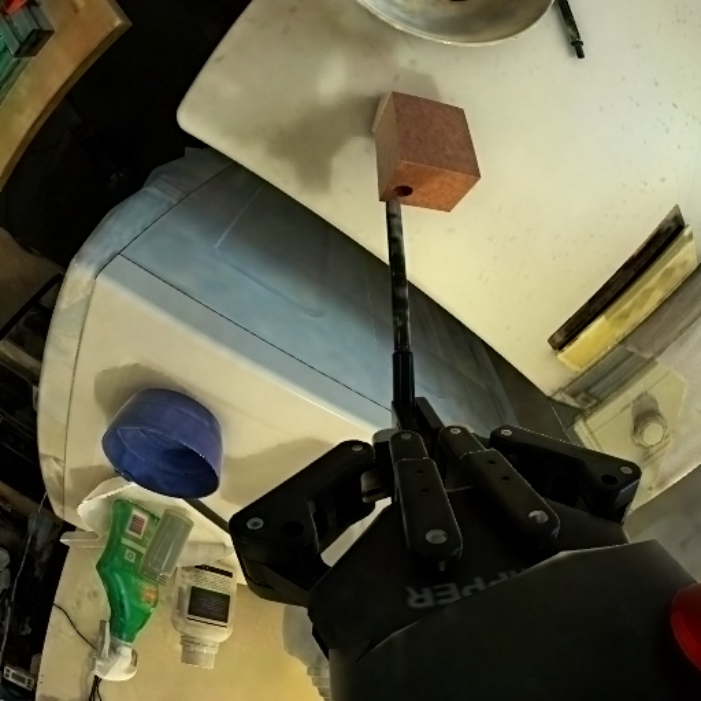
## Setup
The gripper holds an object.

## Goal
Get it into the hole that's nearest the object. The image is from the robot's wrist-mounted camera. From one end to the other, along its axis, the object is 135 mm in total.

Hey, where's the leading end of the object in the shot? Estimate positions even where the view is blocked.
x=392, y=201
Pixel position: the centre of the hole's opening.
x=402, y=191
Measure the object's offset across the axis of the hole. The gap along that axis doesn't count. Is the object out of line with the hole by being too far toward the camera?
No
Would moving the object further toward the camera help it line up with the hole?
Yes
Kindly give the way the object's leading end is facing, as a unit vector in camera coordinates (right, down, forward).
[-0.02, -0.99, 0.16]
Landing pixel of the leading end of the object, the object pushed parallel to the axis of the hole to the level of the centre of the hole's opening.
x=392, y=196
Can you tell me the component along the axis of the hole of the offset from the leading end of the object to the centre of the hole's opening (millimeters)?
4 mm
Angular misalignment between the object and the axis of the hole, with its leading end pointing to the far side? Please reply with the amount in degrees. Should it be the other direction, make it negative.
-0.2
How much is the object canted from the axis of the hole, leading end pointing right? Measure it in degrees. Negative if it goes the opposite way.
-0.7
